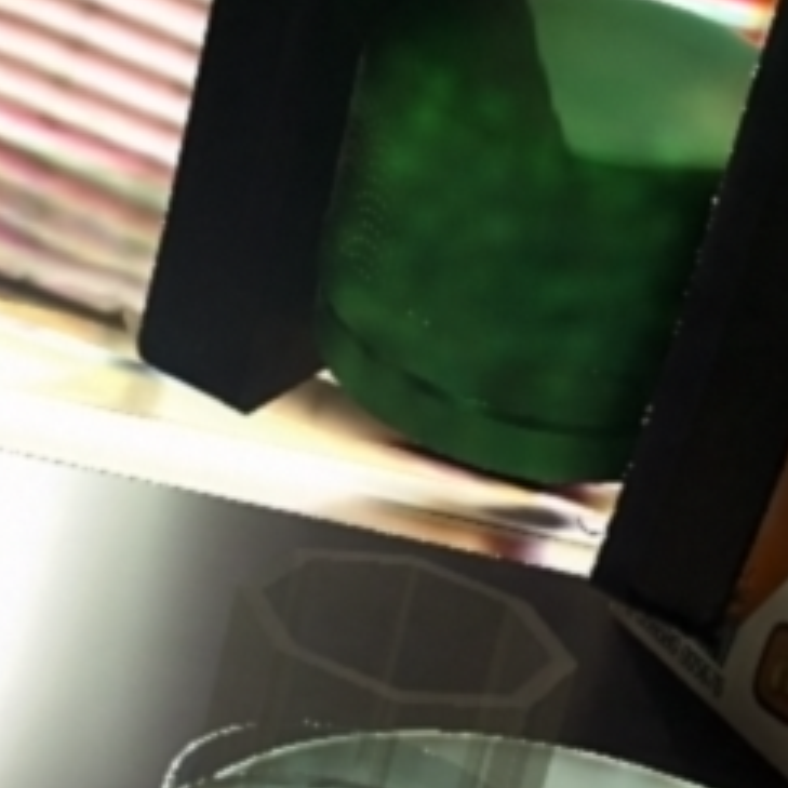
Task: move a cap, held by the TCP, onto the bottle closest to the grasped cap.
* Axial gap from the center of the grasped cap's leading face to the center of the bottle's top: 18 mm
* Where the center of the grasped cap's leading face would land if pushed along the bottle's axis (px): [452, 634]
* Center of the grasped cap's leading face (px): [526, 357]
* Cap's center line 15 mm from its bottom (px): [583, 127]
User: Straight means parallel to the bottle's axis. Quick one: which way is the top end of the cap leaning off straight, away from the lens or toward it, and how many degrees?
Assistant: Toward the lens, 13°
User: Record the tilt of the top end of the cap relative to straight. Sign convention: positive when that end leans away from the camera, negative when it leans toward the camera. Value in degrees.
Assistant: -13°
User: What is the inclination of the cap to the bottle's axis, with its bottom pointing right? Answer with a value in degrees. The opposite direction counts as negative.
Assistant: +1
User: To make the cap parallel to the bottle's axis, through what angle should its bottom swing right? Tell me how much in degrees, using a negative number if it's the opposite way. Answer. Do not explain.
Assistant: -1
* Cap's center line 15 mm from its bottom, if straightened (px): [592, 108]
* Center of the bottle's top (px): [407, 624]
